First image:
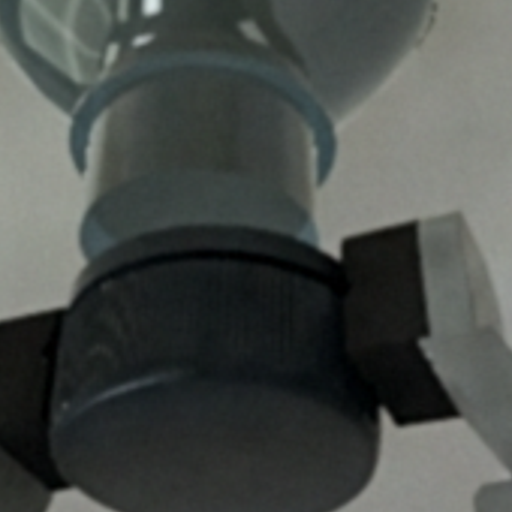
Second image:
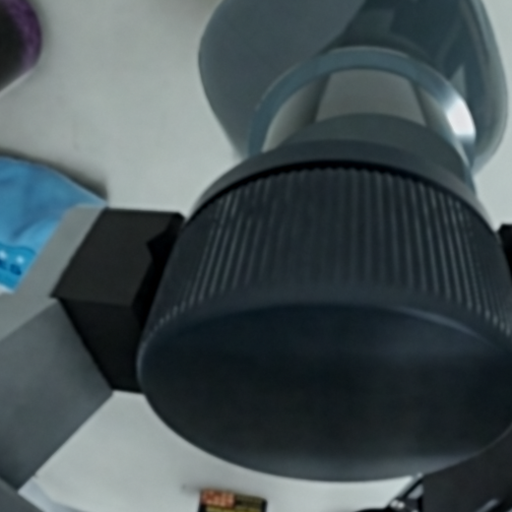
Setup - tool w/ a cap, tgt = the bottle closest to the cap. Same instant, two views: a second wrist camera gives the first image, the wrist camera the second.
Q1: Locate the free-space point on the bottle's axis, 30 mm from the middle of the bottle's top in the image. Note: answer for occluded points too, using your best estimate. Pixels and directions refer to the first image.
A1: [190, 460]
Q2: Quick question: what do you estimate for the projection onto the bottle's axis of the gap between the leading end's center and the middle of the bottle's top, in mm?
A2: 12.4 mm
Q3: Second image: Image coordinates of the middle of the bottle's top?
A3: [364, 219]
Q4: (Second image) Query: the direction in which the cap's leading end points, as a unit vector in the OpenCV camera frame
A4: [0.06, -0.62, 0.78]
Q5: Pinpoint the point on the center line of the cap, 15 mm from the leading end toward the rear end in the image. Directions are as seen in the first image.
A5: [215, 432]
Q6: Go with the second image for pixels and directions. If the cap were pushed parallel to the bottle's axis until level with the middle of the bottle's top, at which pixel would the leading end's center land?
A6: [340, 219]
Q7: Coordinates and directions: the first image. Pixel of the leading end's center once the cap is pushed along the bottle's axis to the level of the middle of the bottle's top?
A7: [220, 239]
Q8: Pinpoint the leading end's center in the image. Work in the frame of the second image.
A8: [338, 281]
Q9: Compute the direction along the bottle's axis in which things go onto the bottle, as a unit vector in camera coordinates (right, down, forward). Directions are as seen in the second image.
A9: [0.06, -0.59, 0.81]
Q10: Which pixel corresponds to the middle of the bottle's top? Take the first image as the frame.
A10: [198, 245]
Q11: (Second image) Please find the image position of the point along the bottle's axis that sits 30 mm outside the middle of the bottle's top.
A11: [368, 411]
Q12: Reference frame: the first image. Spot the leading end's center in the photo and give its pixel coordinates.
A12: [219, 321]
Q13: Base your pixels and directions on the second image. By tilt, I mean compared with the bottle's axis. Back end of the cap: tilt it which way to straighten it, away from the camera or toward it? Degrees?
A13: Toward the camera, 2.2°
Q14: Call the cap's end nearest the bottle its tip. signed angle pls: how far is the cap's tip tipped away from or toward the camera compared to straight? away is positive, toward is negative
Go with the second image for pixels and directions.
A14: -2.2°
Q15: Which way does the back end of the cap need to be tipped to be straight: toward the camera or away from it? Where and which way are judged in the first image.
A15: The back end needs to be tipped away from the camera.
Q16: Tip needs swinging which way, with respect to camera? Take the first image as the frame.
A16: Toward the camera.
